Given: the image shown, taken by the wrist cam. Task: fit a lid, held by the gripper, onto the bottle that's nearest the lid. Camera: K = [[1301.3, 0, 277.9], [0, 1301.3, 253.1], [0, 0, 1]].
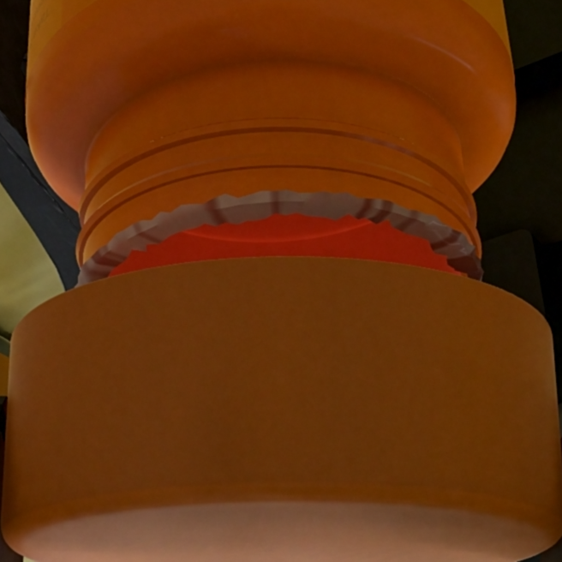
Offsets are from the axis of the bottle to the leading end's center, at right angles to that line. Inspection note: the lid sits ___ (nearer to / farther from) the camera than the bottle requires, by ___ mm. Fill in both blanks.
Nearer to, 3 mm
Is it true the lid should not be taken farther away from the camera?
No
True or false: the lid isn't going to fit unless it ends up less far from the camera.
False
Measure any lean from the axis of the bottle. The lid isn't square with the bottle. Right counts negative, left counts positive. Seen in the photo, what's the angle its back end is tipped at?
2°
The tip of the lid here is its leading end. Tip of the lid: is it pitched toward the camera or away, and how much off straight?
Toward, 6°
